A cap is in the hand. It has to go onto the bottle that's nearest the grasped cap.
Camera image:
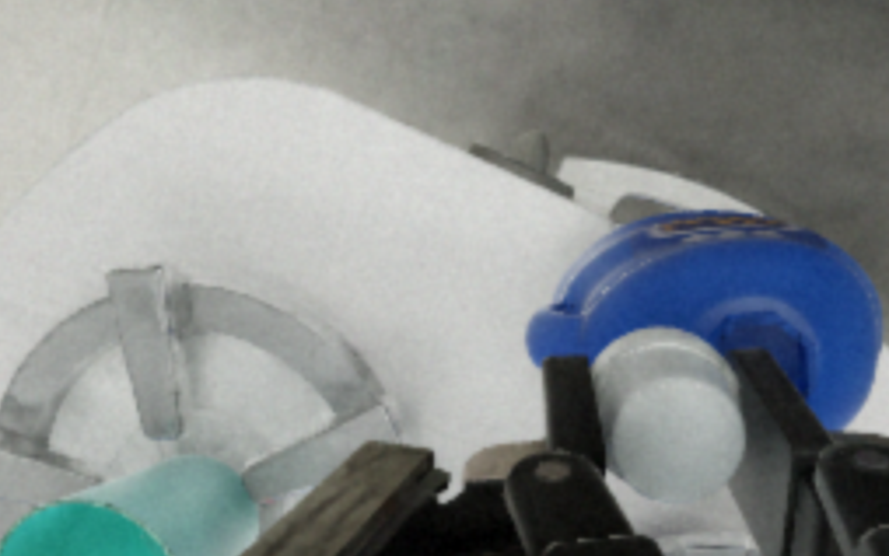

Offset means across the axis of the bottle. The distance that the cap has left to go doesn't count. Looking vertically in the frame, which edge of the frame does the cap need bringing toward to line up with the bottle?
The top edge
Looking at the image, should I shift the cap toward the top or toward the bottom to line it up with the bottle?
Shift it toward the top of the image.
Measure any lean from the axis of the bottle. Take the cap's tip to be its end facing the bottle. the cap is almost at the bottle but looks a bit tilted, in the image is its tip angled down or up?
its tip is angled up.
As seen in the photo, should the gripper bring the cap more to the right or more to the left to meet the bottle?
It should bring it more to the right.
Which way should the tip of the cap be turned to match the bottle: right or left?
Right
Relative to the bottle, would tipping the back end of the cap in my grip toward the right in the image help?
No
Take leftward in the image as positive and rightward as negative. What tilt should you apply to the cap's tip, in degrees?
-5°
